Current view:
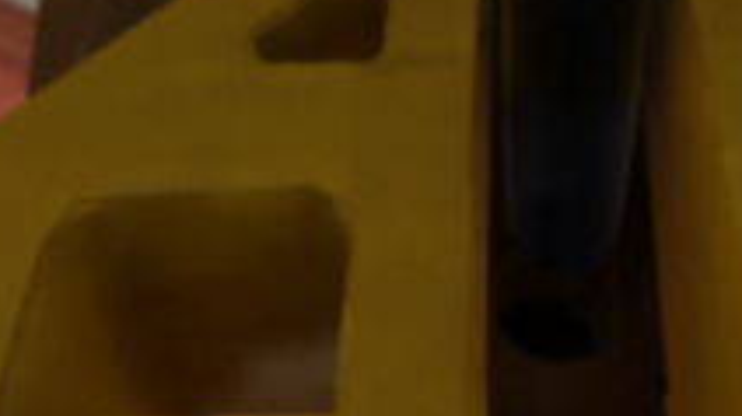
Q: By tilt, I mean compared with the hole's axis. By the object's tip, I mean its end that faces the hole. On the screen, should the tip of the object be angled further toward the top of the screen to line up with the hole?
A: Yes

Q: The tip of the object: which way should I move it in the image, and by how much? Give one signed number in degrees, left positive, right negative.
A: 3°

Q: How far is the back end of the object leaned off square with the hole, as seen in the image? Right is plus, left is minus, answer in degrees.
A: -3°

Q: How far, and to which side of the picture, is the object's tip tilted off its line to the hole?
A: 3° to the right

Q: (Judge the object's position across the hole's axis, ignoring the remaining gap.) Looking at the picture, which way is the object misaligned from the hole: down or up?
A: Up
